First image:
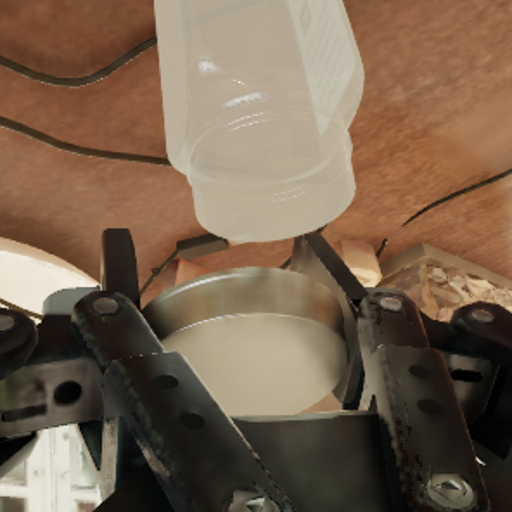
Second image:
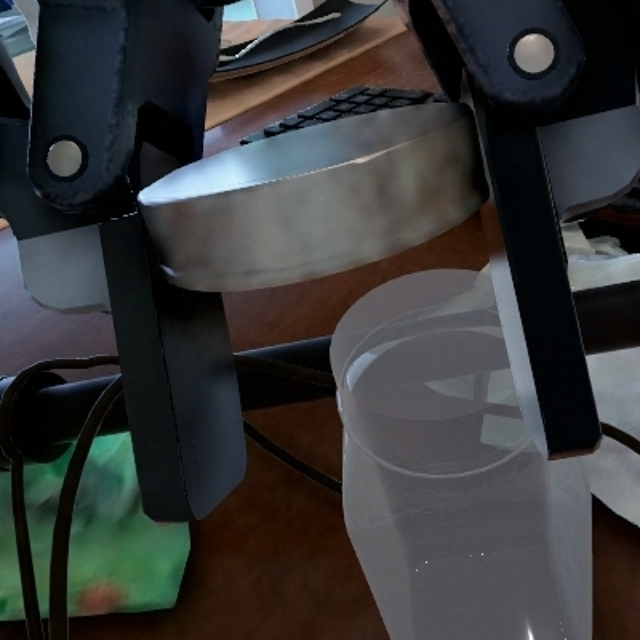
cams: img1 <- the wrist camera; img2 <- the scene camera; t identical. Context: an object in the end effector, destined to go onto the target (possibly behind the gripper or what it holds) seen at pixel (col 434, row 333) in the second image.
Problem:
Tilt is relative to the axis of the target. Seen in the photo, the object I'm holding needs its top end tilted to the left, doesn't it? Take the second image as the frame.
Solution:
No

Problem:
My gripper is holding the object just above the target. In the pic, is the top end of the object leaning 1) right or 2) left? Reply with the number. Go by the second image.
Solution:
2

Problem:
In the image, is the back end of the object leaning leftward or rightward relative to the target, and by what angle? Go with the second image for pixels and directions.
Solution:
Leftward, 2°

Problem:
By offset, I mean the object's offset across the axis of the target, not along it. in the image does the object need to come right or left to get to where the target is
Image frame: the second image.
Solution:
right

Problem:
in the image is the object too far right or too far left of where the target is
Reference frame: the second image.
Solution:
too far left

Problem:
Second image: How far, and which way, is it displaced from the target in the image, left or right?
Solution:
12.1 mm left

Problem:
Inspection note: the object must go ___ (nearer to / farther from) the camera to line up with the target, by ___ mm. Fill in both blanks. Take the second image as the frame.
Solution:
Farther from, 4.4 mm

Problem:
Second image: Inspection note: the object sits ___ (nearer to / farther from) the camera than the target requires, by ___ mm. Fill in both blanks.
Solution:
Nearer to, 4.4 mm

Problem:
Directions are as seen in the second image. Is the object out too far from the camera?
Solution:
No

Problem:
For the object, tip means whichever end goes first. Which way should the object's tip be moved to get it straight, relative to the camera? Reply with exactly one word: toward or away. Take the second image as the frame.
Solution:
away

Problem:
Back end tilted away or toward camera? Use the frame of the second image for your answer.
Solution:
away

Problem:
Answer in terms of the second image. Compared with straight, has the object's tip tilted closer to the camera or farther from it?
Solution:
Closer to the camera.
